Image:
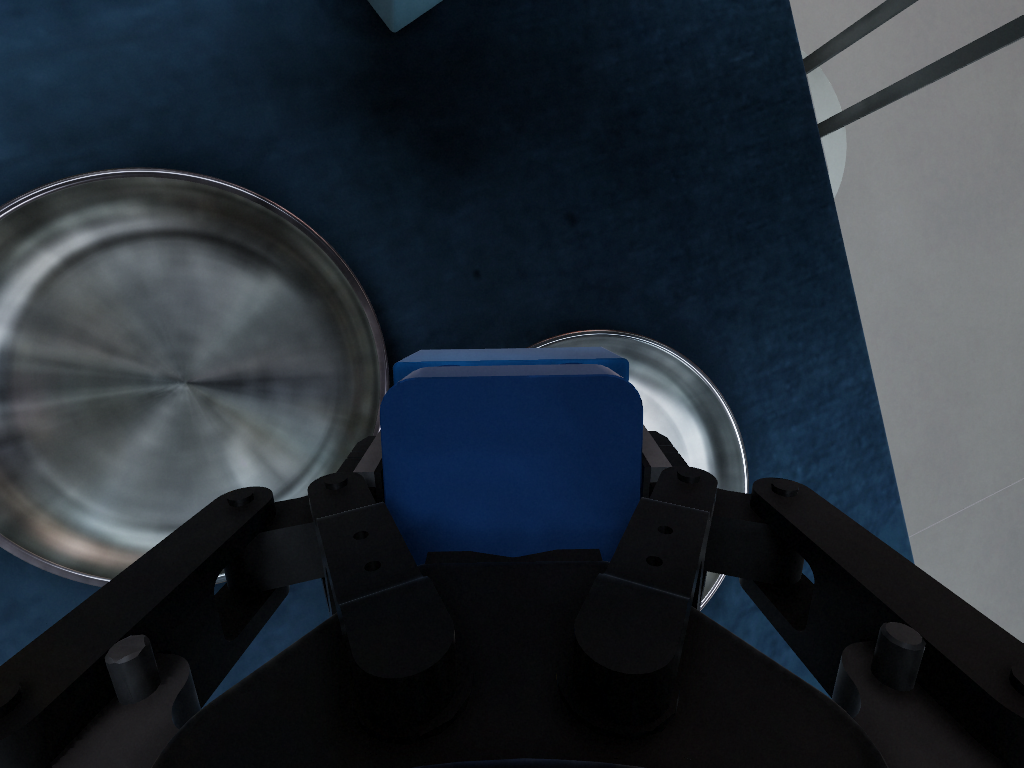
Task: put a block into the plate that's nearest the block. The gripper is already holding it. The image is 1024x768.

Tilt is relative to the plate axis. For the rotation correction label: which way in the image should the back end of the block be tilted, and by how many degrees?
Right, 14°
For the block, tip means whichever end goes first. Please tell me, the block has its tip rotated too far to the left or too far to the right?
Too far to the right.
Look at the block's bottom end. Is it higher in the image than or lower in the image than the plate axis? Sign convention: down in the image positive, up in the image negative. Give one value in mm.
-31.4
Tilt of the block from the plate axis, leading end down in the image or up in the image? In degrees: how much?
up, 5°
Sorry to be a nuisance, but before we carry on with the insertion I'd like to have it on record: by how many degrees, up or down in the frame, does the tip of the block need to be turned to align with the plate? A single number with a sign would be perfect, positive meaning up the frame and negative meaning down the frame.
-5°
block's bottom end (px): (512, 438)
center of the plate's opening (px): (600, 503)
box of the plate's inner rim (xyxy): [433, 337, 742, 665]
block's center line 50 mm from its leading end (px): (512, 494)
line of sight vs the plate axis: 29°
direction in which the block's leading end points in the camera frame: [0.00, -0.16, 0.99]
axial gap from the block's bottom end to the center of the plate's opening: 19.1 mm
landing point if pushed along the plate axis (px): (500, 430)
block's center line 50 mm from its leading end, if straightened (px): (560, 473)
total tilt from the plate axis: 15°
